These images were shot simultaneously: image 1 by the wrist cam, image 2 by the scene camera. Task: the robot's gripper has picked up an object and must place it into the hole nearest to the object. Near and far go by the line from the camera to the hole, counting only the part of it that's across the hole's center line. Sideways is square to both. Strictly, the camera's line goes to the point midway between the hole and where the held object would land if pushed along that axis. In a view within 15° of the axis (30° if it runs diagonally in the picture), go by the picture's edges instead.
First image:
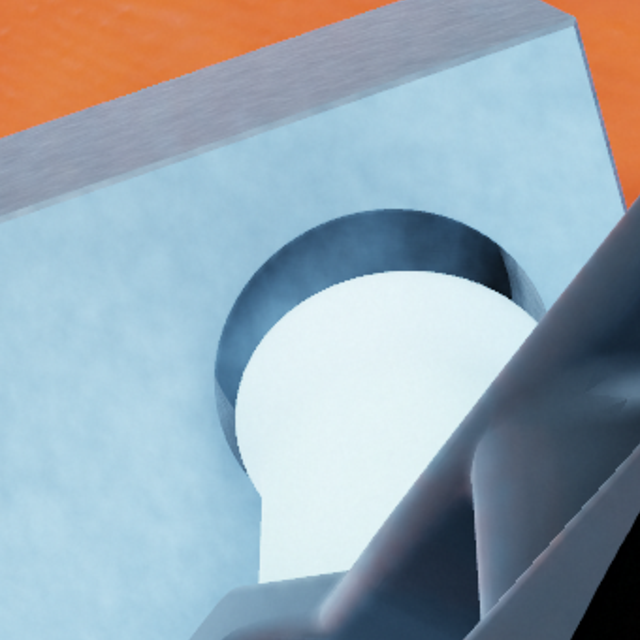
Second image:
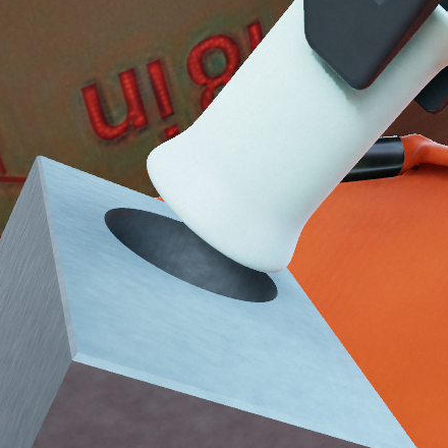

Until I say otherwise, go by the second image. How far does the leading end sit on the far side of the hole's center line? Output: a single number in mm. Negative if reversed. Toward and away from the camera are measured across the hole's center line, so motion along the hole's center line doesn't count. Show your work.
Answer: The second image: leading end at (215, 213), hole at (192, 253)
The first image: leading end at (403, 412), hole at (386, 377)
Let g be the gap along the axis, d the offset away from the second image's camera, and s the offset to the right in the second image
s ≈ 0.6 mm
In the second image it looks 7.6 mm out along the axis: 0.96 g + 0.28 d = 7.6
In the first image it looks 0.0 mm across the axis (right is positive): 0.89 d - 0.45 s = 0.0
Solving: g = 7.8 mm, d = 0.3 mm
So: 0.3

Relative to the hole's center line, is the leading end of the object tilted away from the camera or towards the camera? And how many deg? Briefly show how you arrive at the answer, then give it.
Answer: If it were straight, the object would be seen about 77° from end-on
It's seen about 72° from end-on
Its back end leans 77 - 72 = 5° towards the camera, so its leading end points away from the camera
So: away, 5°
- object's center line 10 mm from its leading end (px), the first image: (409, 480)
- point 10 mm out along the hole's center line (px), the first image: (404, 414)
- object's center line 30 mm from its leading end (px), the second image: (331, 76)
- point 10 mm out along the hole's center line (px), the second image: (217, 200)
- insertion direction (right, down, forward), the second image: [-0.44, 0.88, 0.17]
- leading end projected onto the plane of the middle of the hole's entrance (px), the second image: (196, 254)
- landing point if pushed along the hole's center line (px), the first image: (389, 383)

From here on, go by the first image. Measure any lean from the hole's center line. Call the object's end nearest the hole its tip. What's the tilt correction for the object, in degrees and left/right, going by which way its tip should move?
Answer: 11° left

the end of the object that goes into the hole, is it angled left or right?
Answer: right
